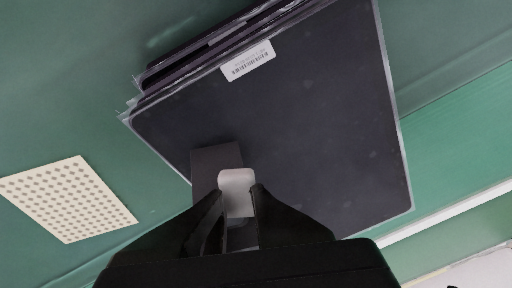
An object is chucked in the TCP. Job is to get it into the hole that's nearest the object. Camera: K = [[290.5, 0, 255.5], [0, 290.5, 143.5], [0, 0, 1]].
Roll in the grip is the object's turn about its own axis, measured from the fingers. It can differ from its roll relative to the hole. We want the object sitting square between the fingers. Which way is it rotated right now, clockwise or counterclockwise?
Right now it's rotated clockwise, by 6°.
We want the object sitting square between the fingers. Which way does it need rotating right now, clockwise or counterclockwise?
It needs rotating counterclockwise, by 6°.
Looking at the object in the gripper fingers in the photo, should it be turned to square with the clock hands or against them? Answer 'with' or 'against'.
against
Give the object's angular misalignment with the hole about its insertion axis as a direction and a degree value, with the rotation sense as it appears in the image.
clockwise 12 deg
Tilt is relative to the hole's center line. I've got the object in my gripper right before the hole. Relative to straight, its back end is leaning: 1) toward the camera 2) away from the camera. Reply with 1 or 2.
2
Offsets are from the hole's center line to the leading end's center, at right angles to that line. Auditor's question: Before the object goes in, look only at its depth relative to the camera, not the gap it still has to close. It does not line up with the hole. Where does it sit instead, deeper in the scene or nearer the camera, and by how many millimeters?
Nearer the camera, 3 mm
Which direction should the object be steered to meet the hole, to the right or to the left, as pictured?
It should be steered to the left.
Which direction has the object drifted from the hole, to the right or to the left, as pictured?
It has drifted to the right.
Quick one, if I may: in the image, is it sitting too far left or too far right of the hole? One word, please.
right
